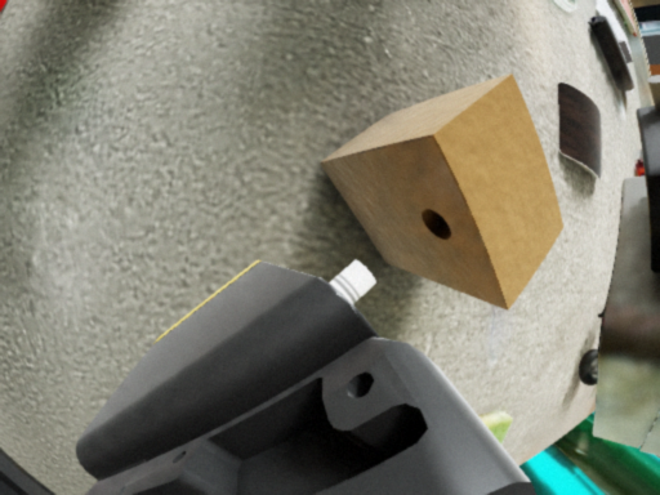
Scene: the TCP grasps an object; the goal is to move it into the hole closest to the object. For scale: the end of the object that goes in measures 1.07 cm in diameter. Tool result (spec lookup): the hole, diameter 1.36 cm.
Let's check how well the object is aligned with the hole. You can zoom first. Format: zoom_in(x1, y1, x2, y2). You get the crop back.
zoom_in(320, 190, 480, 350)
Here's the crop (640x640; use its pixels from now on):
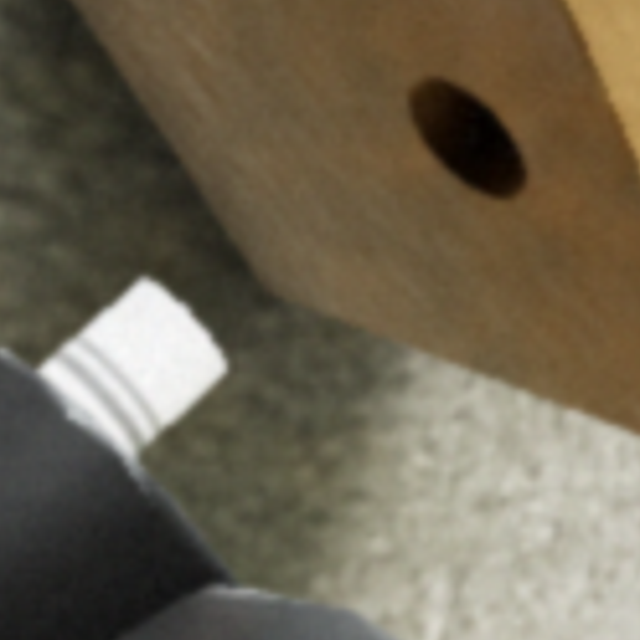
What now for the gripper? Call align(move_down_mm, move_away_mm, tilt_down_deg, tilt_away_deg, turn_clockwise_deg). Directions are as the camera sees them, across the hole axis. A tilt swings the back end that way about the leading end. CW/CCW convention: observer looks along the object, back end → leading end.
align(4.9, -5.3, 0, 0, 0)
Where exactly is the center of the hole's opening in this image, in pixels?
(465, 139)
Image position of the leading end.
(182, 327)
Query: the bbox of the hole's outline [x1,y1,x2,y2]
[407, 77, 526, 199]
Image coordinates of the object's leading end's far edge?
(173, 338)
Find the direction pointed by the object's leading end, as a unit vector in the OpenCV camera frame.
[0.75, -0.63, 0.19]
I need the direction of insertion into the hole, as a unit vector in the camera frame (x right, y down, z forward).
[0.75, -0.64, 0.19]
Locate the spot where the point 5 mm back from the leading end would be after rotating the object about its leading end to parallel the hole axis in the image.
(139, 366)
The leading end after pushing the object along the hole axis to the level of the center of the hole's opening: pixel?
(409, 118)
